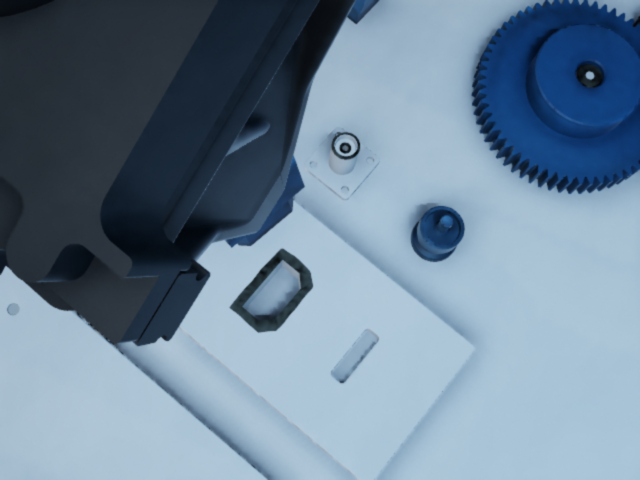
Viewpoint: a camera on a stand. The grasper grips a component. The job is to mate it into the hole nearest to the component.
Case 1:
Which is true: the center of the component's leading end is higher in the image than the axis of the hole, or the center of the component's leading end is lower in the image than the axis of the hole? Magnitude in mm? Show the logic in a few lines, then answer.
Bottom at x=261, y=217, hole at x=275, y=292
Gap along the axis ≈ 48.5 mm
Pushed straight in, it lands at x=263, y=262
Its miss has a component of 30.4 px toward the top of the picture
Scale that way ≈ 3.41 px/mm
Offset = 30.4 / 3.41 = 8.9 mm
=> 8.9 mm higher
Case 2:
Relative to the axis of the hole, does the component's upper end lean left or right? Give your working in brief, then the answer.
Bottom at x=261, y=217
10 mm back along its center line: x=252, y=200
If it were straight, that would be at x=260, y=205
The difference has a component of 8.2 px left
At about 4.5 px/mm, that's 8.2 / 4.5 = 1.8 mm
Its upper end leans asin(1.8 / 10) = 10° that way, so its bottom points right
=> left
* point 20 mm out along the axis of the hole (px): x=275, y=278
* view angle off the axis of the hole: 11°
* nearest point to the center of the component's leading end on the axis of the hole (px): x=275, y=254
